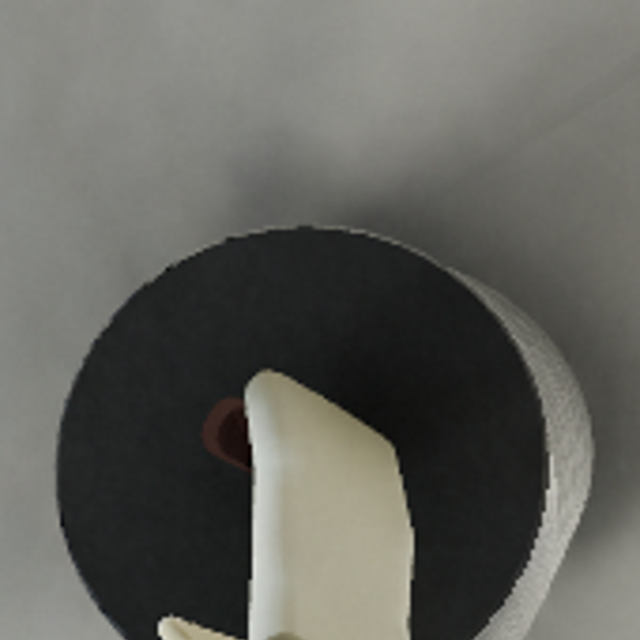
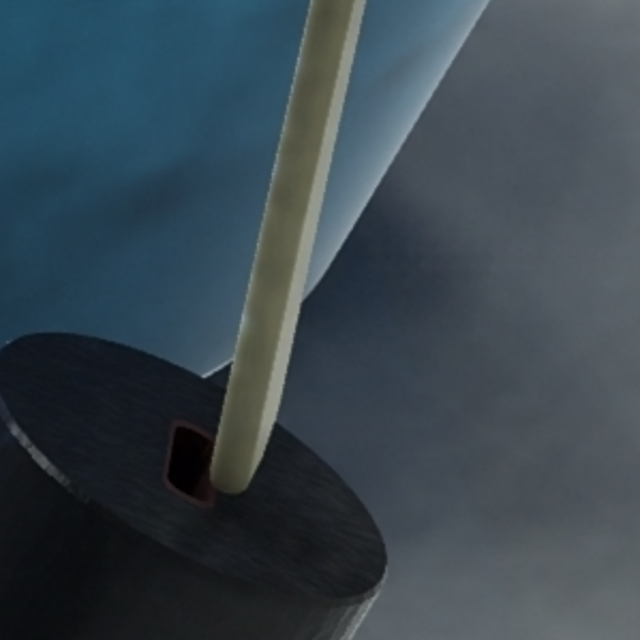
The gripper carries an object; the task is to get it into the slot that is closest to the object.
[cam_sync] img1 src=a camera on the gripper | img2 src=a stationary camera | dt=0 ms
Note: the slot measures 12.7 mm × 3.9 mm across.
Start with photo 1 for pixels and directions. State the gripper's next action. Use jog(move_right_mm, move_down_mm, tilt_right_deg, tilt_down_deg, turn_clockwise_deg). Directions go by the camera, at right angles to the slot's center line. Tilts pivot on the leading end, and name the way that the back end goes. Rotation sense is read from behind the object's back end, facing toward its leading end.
jog(-1.7, 2.8, -8, -24, -6)
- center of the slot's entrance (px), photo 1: [298, 461]
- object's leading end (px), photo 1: [318, 417]
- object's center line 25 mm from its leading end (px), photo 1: [338, 491]
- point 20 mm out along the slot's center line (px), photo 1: [265, 397]
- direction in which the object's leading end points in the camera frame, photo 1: [0.03, -0.18, 0.98]
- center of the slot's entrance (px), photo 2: [192, 463]
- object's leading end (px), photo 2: [238, 466]
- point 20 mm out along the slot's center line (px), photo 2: [313, 261]
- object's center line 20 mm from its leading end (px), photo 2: [277, 280]
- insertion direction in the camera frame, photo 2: [-0.50, 0.79, 0.35]
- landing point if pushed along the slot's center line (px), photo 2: [228, 483]
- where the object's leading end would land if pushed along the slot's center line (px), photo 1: [320, 422]
